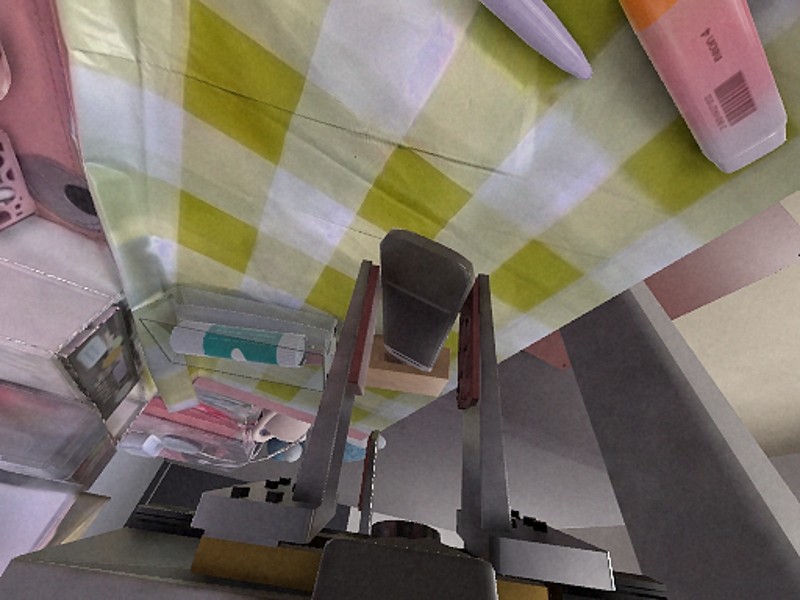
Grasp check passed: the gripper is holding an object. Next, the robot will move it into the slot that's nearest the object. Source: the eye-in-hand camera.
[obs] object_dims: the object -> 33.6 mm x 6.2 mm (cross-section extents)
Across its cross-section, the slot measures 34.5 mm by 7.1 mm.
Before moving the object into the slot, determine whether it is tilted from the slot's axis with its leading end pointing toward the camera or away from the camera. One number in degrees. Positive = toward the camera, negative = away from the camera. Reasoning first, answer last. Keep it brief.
If it were straight, the object would be seen about 19° from end-on
It's seen about 17° from end-on
Its back end leans 19 - 17 = 2° toward the camera, so its leading end points away from the camera
Answer: -2
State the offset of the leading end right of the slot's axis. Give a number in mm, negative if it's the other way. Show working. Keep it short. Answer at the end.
Leading end at (407, 359), slot at (407, 359)
Gap along the axis ≈ 16.9 mm
Pushed straight in, it lands at (406, 366)
Its miss has a component of 0.2 px left
Scale that way ≈ 1.42 px/mm
Offset = 0.2 / 1.42 = 0.1 mm
Answer: -0.1
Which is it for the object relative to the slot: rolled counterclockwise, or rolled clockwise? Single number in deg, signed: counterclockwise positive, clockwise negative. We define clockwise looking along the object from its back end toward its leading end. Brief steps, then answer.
Across its leading end, its midline runs from (390, 349) to (425, 368)
Matched to the slot, that would run from (388, 356) to (427, 361)
So it's rolled about 21° clockwise
Answer: -21
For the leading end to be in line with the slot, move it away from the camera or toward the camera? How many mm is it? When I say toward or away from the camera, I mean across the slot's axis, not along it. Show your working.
Leading end at (407, 359), slot at (407, 359)
Gap along the axis ≈ 16.9 mm
Pushed straight in, it lands at (406, 366)
Its miss has a component of 6.9 px toward the camera
Scale that way ≈ 1.38 px/mm
Offset = 6.9 / 1.38 = 5.0 mm
Answer: Away, 5.0 mm
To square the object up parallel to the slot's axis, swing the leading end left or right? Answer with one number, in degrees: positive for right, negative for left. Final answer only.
1
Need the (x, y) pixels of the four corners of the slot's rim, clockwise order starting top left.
(384, 351), (432, 358), (431, 368), (382, 361)
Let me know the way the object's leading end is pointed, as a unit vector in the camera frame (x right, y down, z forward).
[-0.03, 0.47, 0.88]
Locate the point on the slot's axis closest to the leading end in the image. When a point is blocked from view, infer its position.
(408, 351)
